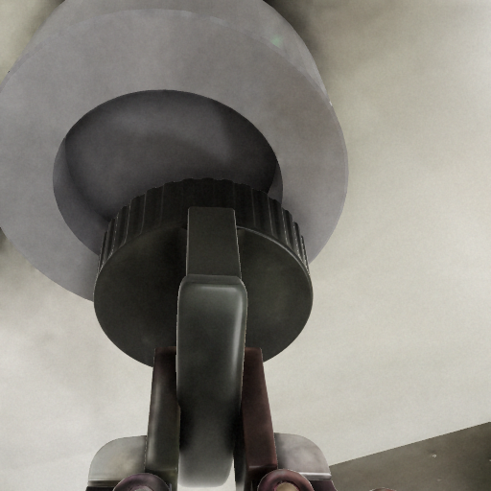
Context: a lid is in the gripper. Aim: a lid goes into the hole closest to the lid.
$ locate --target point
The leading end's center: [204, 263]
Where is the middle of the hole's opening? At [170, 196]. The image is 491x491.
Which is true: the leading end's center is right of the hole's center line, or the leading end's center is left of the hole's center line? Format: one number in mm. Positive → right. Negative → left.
11.8
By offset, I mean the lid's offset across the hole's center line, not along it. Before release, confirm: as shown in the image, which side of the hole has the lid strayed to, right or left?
Right
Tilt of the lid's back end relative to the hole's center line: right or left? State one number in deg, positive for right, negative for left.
1
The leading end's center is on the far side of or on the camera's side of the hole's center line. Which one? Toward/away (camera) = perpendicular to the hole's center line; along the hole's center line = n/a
Far side
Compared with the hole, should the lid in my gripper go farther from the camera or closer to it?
It should go closer to the camera.
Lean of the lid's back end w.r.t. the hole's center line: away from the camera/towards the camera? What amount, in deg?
1° towards
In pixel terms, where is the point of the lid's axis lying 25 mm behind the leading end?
[205, 316]
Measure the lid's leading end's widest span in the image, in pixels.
205
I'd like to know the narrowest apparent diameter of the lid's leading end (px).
155
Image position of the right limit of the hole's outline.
[282, 201]
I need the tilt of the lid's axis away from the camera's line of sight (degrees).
41
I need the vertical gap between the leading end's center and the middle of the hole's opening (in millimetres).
1.9
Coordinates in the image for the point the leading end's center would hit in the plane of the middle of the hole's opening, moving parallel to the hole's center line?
[204, 259]
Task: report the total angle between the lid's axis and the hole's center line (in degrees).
1
